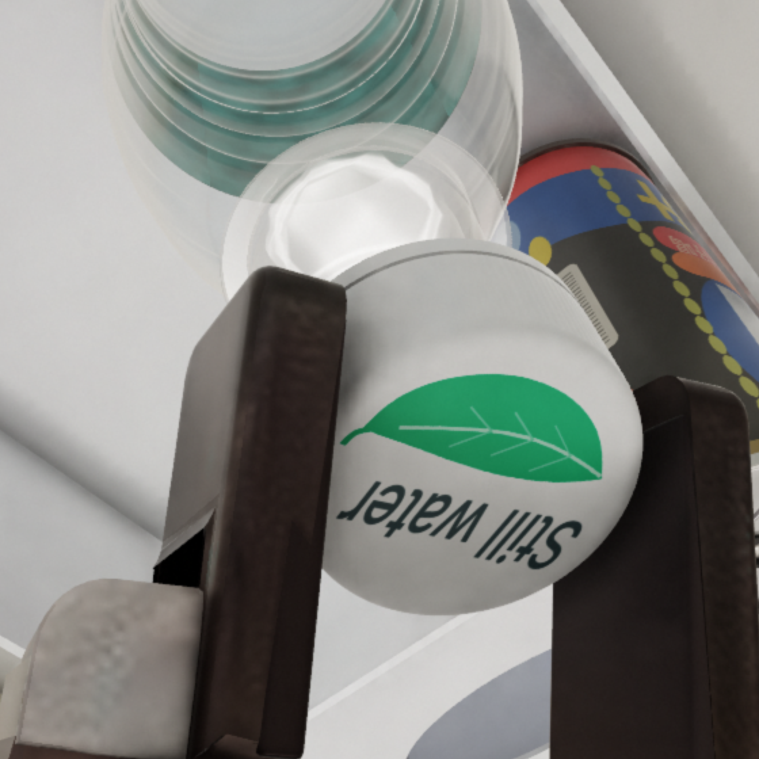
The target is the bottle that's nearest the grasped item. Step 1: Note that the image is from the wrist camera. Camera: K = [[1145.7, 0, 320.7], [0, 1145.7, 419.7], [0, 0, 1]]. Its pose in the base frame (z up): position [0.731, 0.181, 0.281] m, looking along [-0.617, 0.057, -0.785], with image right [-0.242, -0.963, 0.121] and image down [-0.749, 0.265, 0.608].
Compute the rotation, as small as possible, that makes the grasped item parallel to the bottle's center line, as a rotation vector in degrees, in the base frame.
[-3, -4, 0]
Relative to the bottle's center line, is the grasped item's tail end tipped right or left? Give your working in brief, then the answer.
Leading end at (430, 390)
10 mm back along its center line: (456, 447)
If it were straight, that would be at (452, 454)
The difference has a component of 5.9 px right
At about 11.06 px/mm, that's 5.9 / 11.06 = 0.5 mm
Its tail end leans asin(0.5 / 10) = 3° that way, so its leading end points left
So: right
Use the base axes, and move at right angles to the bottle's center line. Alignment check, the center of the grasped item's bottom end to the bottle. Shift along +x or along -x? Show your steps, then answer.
Move right ≈ -2.3 mm, along [0.05, -1.00, 0.00]
Move farther from the camera ≈ -4.0 mm, along [-1.00, -0.05, 0.00]
x: -2.3 × 0.05 + -4.0 × -1.0 = 3.9 mm
So: +x
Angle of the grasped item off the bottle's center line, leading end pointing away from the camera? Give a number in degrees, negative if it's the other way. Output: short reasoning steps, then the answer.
If it were straight, the grasped item would be seen about 38° from end-on
It's seen about 35° from end-on
Its tail end leans 38 - 35 = 3° closer to the camera, so its leading end points farther from the camera
So: +3
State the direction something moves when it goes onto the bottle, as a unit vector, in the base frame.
[0.00, 0.00, -1.00]
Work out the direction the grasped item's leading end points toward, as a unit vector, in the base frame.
[-0.07, 0.05, -1.00]
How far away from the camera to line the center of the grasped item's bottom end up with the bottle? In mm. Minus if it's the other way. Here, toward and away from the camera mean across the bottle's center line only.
-4.0
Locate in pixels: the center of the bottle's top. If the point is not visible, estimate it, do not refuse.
(393, 351)
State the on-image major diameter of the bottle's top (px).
262 px
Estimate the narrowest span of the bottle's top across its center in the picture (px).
212 px
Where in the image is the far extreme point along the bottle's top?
(424, 446)
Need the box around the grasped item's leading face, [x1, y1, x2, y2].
[265, 236, 591, 521]
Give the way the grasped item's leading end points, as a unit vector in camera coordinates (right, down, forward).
[-0.15, -0.54, 0.83]
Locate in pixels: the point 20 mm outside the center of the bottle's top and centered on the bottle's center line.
(434, 485)
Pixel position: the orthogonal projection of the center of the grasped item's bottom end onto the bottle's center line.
(398, 366)
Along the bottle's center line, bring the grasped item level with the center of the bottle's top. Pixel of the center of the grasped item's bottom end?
(425, 375)
